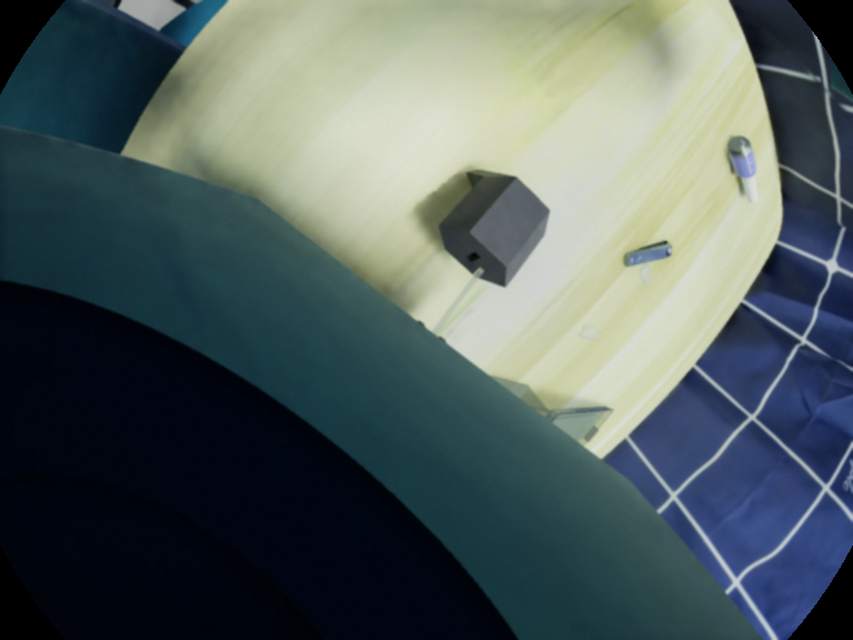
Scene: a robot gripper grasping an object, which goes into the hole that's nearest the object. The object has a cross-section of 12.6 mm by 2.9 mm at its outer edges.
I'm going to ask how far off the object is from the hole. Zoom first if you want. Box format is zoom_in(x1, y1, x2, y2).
zoom_in(410, 230, 530, 350)
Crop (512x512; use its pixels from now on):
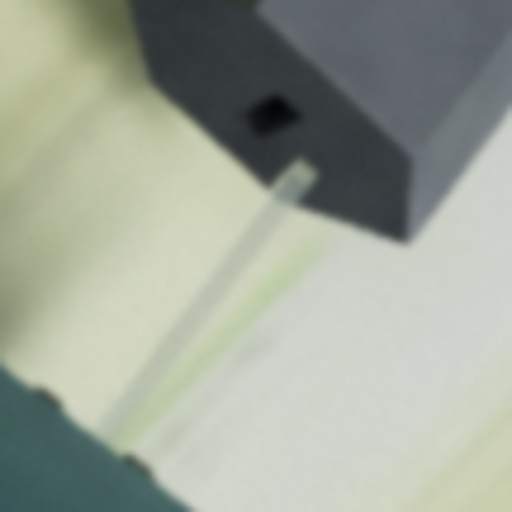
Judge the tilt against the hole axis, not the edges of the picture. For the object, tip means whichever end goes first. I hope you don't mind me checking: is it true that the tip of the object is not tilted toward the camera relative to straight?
No
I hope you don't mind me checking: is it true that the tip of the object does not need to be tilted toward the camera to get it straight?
Yes
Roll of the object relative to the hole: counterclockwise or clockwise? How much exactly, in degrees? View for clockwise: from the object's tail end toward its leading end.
11° counterclockwise
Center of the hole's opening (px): (268, 116)
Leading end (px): (302, 172)
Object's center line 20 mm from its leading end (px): (195, 314)
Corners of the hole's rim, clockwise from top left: (235, 115), (277, 93), (304, 118), (260, 138)
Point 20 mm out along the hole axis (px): (160, 249)
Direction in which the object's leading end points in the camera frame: [0.61, -0.79, 0.00]
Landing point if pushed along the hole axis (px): (316, 155)
